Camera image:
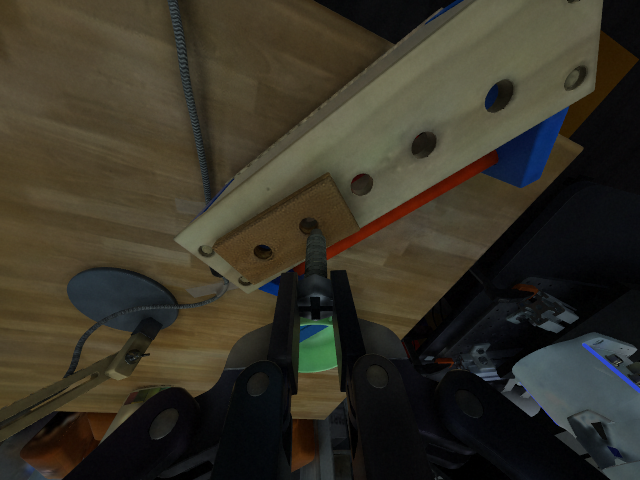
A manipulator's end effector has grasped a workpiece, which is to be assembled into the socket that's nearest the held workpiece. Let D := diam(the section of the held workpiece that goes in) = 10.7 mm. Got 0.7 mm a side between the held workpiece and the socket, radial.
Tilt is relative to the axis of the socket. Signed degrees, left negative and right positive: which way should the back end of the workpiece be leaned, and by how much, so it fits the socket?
+4°

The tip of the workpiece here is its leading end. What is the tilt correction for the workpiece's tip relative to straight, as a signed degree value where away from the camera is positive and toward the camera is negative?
+5°

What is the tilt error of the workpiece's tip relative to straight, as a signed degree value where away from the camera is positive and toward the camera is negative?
-5°

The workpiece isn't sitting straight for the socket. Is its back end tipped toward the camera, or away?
Away

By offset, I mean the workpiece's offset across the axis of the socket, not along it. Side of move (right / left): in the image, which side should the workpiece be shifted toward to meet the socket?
Left

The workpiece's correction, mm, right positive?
-4 mm
